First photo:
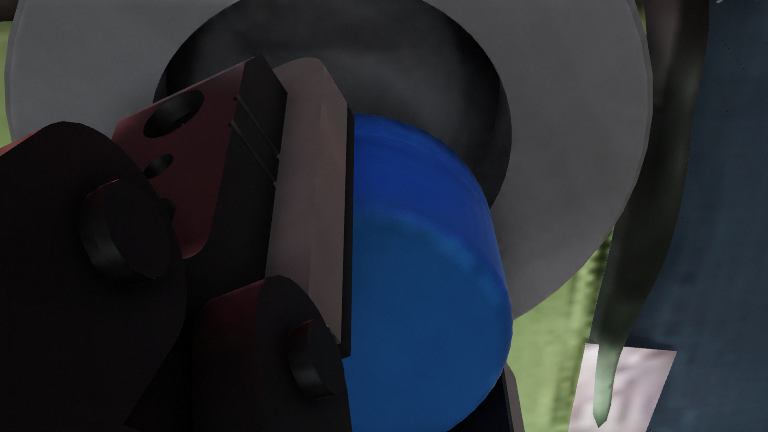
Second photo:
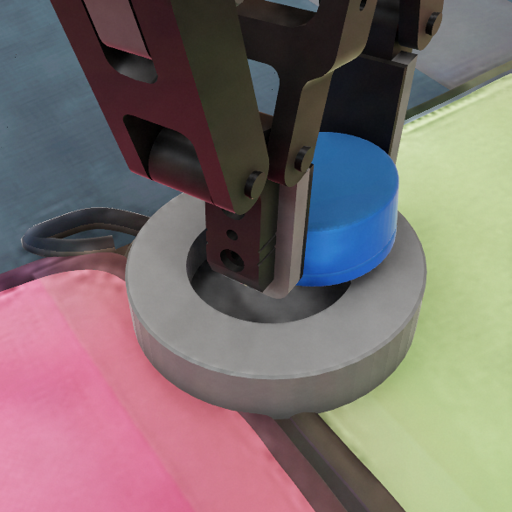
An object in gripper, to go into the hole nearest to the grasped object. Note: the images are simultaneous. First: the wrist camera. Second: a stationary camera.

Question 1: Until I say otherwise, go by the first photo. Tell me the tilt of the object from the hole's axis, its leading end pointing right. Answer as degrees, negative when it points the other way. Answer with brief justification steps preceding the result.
Leading end at (333, 246)
10 mm back along its center line: (336, 299)
If it were straight, that would be at (331, 300)
The difference has a component of 4.6 px right
At about 8.52 px/mm, that's 4.6 / 8.52 = 0.5 mm
Its tail end leans asin(0.5 / 10) = 3° that way, so its leading end points left
=> -3

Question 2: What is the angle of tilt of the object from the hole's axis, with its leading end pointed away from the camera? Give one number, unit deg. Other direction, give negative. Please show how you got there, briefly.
If it were straight, the object would be seen about 39° from end-on
It's seen about 39° from end-on
Its tail end leans 39 - 39 = 0°
=> 0

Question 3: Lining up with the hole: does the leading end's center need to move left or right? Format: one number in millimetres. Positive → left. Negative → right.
0.4

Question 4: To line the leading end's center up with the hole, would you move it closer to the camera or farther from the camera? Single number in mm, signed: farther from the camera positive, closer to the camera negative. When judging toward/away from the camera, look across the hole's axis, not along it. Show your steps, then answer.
The first photo: leading end at (333, 246), hole at (333, 150)
The second photo: leading end at (312, 235), hole at (269, 260)
Let g be the gap along the axis, d the offset away from the first photo's camera, and s the offset to the right in the first photo
s ≈ 0.4 mm
In the first photo it looks 12.1 mm out along the axis: 0.55 g + 0.84 d = 12.1
In the second photo it looks 10.9 mm across the axis (right is positive): 0.87 d - 0.48 s = 10.9
Solving: g = 2.5 mm, d = 12.7 mm
=> -12.7
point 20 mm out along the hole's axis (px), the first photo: (329, 257)
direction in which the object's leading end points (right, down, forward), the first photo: [-0.08, -0.60, 0.80]
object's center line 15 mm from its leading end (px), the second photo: (312, 189)
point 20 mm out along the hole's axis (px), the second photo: (269, 203)
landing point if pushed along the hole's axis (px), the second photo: (311, 242)
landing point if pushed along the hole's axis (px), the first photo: (333, 232)

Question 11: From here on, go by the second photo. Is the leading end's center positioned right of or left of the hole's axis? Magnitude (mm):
right, 10.6 mm

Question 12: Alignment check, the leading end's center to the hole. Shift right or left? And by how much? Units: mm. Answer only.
left, 10.6 mm
